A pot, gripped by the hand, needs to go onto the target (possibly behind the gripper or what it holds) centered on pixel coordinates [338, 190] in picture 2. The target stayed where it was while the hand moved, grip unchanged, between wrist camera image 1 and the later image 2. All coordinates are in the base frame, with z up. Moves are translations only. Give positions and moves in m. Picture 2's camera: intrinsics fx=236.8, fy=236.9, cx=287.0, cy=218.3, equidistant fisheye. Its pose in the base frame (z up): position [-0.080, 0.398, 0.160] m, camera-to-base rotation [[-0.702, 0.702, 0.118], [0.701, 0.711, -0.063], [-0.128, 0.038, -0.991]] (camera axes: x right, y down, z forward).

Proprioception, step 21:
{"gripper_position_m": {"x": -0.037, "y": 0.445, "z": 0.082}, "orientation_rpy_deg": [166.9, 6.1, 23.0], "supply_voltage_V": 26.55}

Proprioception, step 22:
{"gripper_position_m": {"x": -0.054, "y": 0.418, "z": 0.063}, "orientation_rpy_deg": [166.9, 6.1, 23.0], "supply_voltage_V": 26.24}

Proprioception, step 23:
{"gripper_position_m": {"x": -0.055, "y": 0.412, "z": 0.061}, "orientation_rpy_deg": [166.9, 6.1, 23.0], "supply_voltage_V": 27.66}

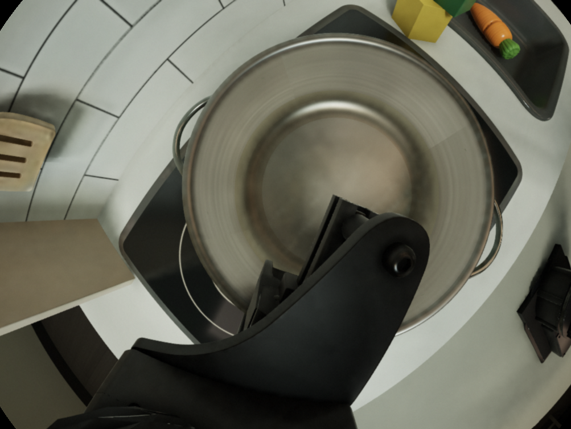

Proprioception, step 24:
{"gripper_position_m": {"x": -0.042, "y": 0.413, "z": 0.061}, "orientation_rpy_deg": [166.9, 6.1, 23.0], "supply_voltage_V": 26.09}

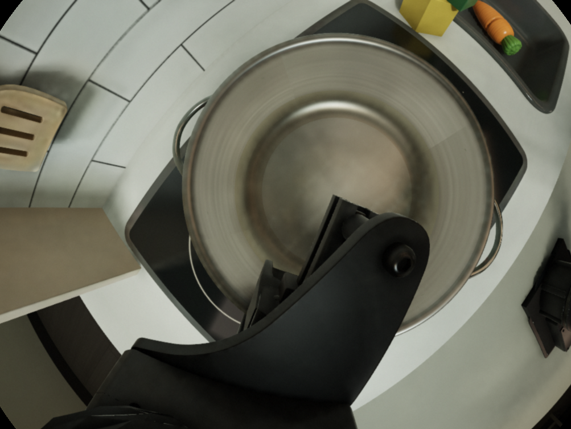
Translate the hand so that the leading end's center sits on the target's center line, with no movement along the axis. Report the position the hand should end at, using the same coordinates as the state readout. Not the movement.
{"x": -0.043, "y": 0.413, "z": 0.061}
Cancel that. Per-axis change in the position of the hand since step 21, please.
{"x": -0.005, "y": -0.032, "z": -0.021}
